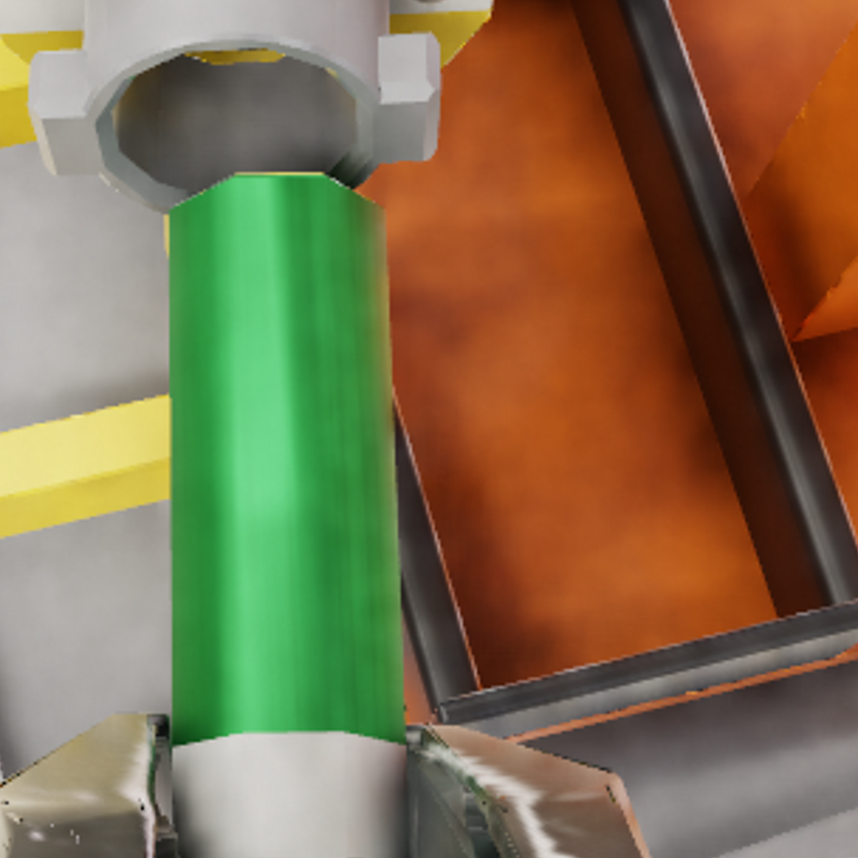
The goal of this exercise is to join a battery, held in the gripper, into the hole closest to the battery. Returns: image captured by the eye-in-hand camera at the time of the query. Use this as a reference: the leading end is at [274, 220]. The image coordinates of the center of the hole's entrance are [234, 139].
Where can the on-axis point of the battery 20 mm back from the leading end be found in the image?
[281, 507]
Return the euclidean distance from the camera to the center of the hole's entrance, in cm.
11.6 cm
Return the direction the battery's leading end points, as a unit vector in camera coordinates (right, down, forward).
[-0.01, -0.97, 0.23]
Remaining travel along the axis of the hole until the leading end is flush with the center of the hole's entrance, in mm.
3 mm
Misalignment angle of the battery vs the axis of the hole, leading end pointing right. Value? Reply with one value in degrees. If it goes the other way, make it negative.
-1.4
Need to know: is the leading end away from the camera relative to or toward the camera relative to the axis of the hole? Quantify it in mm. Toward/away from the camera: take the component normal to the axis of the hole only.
5 mm away
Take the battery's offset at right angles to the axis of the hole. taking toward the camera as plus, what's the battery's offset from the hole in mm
-5 mm
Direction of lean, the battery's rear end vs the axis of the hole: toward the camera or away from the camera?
away
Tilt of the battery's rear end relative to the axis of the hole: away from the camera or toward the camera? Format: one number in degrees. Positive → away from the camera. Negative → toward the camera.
4.9
